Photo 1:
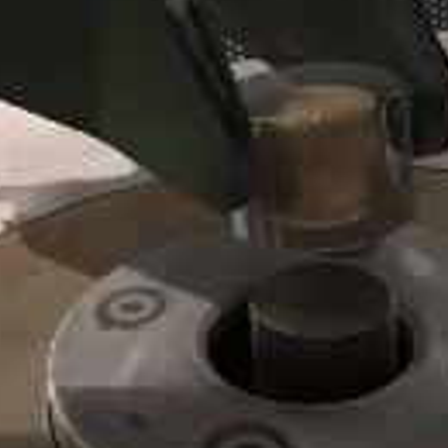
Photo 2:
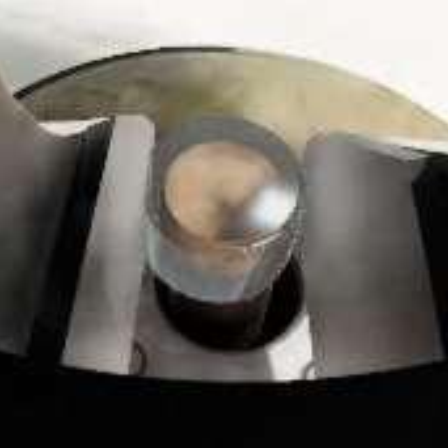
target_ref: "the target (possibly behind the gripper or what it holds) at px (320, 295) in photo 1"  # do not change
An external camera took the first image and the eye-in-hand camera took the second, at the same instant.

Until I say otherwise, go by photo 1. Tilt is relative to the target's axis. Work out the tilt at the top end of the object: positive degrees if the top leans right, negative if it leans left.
-3°
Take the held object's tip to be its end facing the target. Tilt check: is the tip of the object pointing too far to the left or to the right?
right
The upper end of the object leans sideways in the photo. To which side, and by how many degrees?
Left, 3°
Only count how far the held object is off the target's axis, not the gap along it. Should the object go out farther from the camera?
No
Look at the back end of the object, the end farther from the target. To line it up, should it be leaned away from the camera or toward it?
Toward it
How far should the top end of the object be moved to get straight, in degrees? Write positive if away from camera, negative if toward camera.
-4°
